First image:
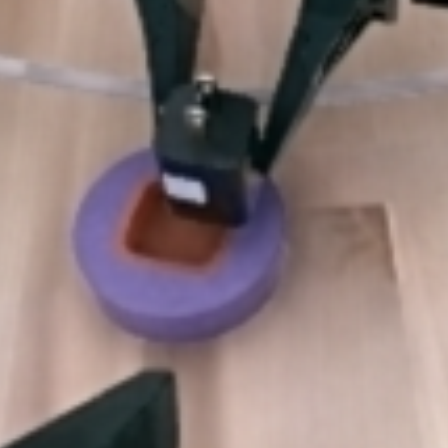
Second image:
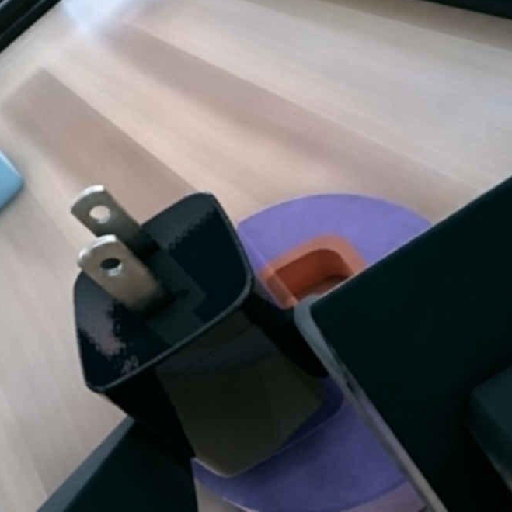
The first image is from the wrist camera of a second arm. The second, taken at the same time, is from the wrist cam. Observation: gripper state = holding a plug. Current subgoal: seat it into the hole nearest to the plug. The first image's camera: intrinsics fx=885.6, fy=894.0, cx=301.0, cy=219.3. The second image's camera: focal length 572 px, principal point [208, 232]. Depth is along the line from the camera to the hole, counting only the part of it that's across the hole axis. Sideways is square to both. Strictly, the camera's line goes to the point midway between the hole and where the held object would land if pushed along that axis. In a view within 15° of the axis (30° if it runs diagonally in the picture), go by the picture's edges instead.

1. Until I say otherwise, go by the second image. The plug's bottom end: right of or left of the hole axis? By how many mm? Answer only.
Left, 13.7 mm

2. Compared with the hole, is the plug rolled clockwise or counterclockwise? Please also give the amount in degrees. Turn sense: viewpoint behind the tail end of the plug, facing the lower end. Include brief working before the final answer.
Across its lower end, its midline runs from [194, 422] to [325, 343]
Matched to the hole, that would run from [194, 421] to [325, 344]
So it's rolled about 1° counterclockwise
=> Counterclockwise, 1°

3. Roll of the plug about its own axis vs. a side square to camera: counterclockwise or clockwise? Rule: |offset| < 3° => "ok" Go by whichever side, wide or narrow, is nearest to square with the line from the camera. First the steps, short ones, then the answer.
Across its lower end, its midline runs from [194, 422] to [325, 343]
Square to the camera, that would run from [205, 442] to [310, 326]
So it's rolled about 20° clockwise
=> Clockwise

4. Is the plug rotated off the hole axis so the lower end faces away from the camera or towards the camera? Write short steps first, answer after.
If it were straight, the plug would be seen about 31° from end-on
It's seen about 37° from end-on
Its tail end leans 37 - 31 = 6° away from the camera, so its lower end points towards the camera
=> Towards

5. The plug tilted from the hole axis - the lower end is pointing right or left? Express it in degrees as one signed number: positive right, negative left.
1

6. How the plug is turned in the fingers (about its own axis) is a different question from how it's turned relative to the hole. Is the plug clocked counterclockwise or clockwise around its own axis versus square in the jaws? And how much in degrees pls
0°

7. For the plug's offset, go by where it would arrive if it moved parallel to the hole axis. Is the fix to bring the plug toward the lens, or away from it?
Away from the lens, 8.8 mm.

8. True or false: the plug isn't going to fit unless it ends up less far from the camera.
False
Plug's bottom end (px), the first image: [215, 188]
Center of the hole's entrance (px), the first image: [178, 221]
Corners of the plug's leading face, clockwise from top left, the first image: [186, 145], [268, 161], [247, 233], [161, 215]
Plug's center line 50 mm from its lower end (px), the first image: [201, 102]
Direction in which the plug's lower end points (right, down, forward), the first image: [0.00, 0.49, 0.87]
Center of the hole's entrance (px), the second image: [296, 328]
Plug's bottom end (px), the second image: [258, 383]
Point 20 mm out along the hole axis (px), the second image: [262, 283]
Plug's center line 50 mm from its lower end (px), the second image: [105, 237]
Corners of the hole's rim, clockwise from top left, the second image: [208, 309], [331, 237], [406, 350], [255, 433]
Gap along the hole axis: 7.9 mm
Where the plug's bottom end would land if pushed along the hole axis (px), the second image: [273, 397]
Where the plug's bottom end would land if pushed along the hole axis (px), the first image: [218, 201]
